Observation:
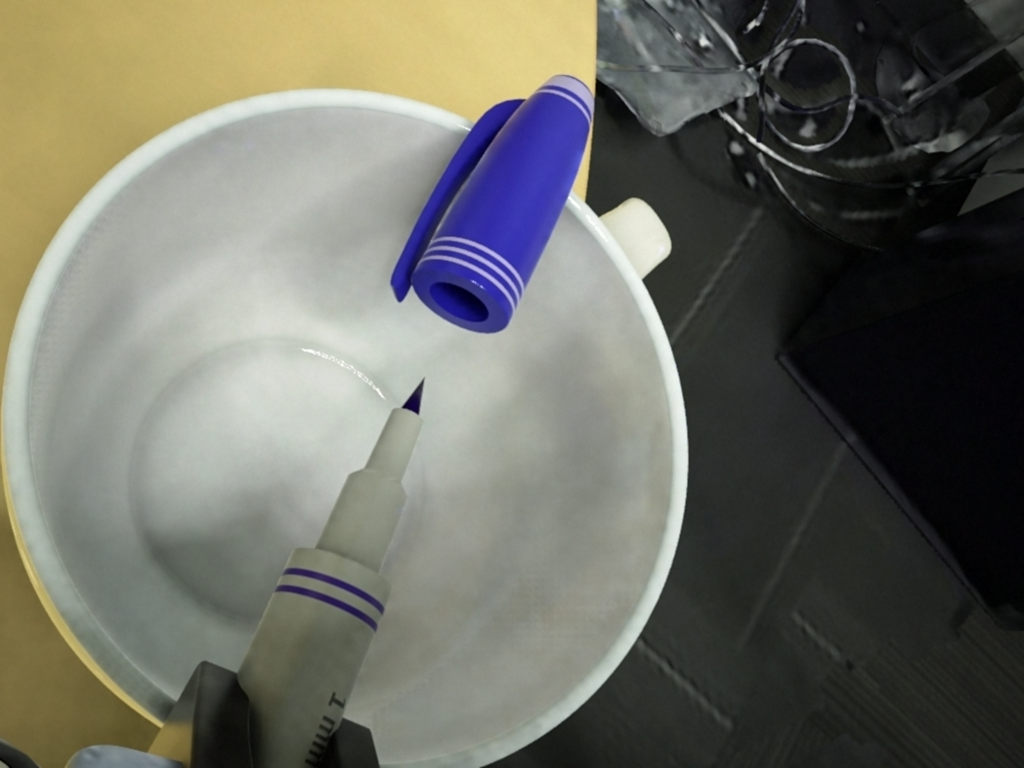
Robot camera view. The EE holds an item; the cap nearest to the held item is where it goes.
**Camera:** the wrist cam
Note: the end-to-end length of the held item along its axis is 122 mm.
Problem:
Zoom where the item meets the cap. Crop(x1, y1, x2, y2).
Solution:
crop(260, 240, 550, 530)
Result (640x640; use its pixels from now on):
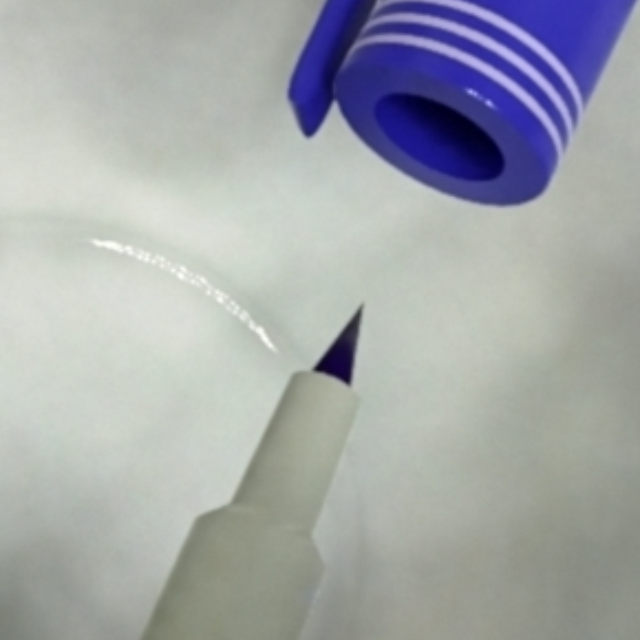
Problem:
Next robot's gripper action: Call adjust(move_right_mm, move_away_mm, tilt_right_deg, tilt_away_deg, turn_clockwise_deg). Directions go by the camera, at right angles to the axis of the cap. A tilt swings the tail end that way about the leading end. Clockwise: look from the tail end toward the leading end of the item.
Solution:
adjust(-0.7, -1.6, -4, 5, 0)
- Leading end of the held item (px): (364, 301)
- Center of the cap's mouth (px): (439, 138)
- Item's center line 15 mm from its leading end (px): (290, 474)
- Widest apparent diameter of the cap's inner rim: 144 px
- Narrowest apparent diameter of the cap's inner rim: 63 px
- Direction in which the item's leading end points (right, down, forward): [0.31, -0.83, 0.47]
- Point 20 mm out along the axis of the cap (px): (323, 356)
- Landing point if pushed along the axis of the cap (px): (443, 150)
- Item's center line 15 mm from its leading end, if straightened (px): (273, 473)
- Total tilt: 7°
